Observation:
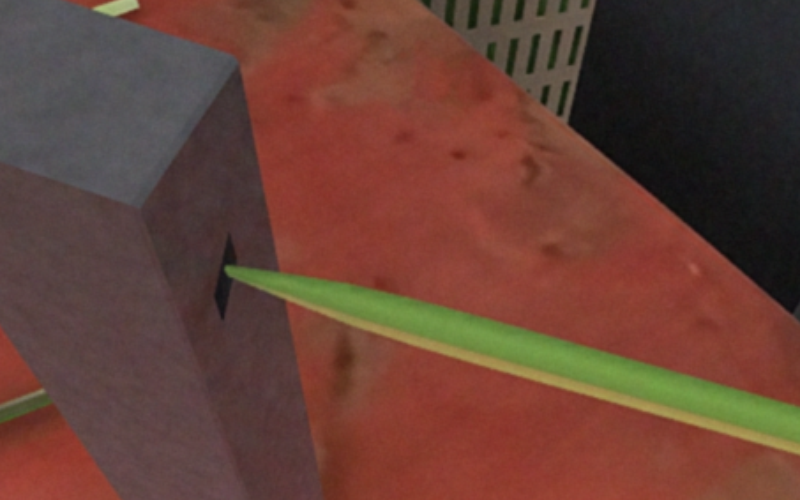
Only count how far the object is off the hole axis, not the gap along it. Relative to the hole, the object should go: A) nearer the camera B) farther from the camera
B

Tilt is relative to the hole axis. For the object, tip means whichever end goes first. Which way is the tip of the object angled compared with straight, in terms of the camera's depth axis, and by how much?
Away from the camera, 4°

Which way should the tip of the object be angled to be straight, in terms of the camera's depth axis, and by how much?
Toward the camera, 4°

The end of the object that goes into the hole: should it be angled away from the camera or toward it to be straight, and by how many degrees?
Toward the camera, 4°

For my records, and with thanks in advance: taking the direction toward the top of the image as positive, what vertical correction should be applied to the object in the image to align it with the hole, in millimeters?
-0.7 mm

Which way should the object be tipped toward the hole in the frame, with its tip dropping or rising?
rising

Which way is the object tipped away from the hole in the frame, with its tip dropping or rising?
dropping

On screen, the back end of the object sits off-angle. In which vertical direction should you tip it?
Down
